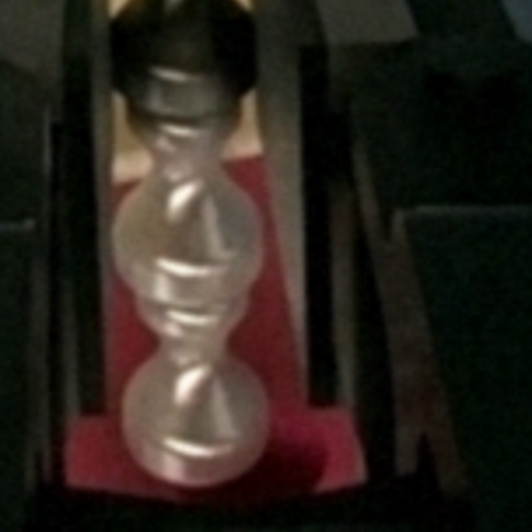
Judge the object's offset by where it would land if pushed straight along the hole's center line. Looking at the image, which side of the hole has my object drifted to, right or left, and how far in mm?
Left, 3.5 mm
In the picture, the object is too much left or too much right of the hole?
Too much left
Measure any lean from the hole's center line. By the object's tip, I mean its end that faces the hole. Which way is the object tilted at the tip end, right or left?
Left
